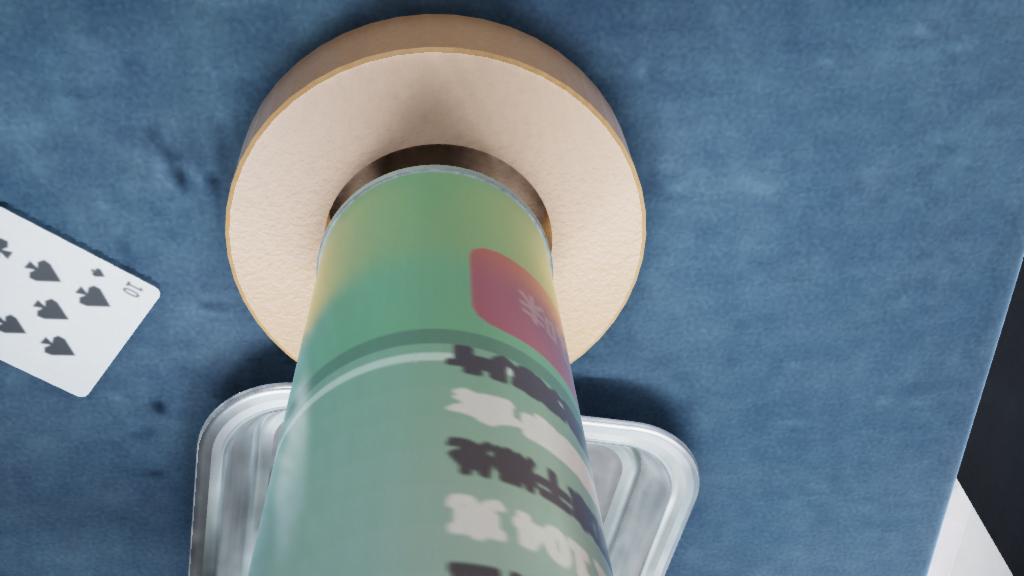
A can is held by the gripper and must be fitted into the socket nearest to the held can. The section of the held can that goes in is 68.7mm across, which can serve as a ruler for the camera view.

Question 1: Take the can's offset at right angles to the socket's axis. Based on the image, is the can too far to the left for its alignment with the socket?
Yes

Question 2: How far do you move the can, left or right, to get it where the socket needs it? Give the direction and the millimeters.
1.2 mm right

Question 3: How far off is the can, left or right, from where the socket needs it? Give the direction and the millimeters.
1.2 mm left

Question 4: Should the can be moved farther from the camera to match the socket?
Yes

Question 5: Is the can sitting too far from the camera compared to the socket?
No

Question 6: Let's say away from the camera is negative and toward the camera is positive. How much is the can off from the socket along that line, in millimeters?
+1.2 mm

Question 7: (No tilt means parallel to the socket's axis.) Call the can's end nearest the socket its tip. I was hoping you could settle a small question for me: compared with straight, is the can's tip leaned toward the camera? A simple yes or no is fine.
No

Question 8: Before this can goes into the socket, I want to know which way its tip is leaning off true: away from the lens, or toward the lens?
Away from the lens

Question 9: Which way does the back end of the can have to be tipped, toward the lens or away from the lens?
Away from the lens
